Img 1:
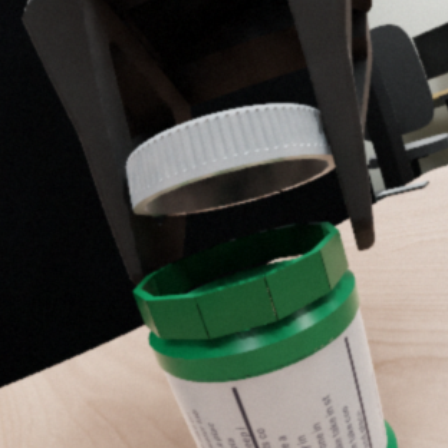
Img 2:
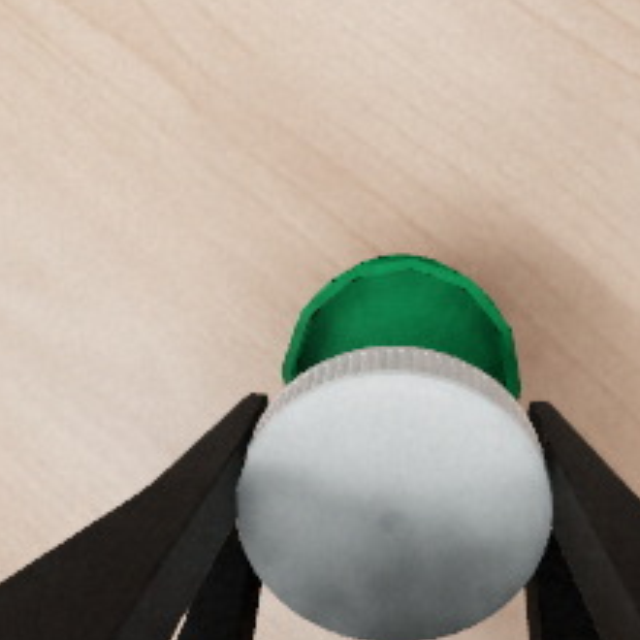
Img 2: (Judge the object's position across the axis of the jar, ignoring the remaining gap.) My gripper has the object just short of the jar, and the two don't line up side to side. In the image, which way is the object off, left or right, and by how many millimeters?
Left, 0.9 mm
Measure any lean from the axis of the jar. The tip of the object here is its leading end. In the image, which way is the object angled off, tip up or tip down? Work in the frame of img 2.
Tip up
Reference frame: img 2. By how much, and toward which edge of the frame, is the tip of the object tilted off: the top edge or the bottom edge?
13° toward the top edge
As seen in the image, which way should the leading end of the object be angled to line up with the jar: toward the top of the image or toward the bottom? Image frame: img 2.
bottom
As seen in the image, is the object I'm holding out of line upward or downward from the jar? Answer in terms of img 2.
downward
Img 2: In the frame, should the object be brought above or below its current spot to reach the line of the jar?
Above
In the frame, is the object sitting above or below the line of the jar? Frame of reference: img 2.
Below
